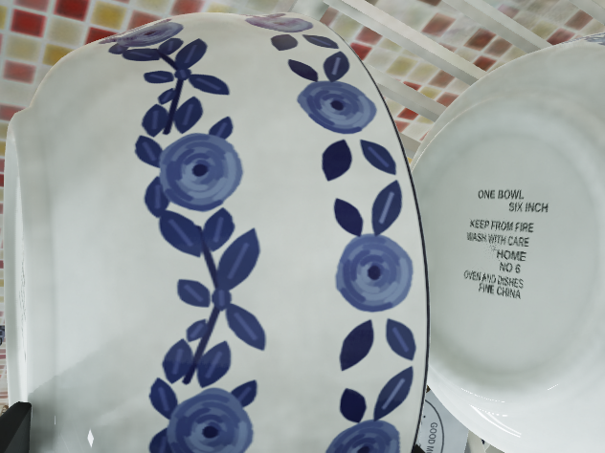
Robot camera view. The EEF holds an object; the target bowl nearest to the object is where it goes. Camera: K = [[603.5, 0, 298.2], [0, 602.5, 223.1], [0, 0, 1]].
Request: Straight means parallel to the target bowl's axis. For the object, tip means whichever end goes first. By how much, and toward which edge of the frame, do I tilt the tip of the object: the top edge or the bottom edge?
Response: 6° toward the bottom edge

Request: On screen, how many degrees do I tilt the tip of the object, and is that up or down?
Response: 6°, down

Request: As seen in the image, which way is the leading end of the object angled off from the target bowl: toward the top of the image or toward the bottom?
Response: top

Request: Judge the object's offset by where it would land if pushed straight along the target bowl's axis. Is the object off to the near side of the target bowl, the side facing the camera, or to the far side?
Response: far

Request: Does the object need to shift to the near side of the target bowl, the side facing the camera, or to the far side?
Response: near

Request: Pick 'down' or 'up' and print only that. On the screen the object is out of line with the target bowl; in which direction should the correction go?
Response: up

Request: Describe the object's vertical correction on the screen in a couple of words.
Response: Move it up
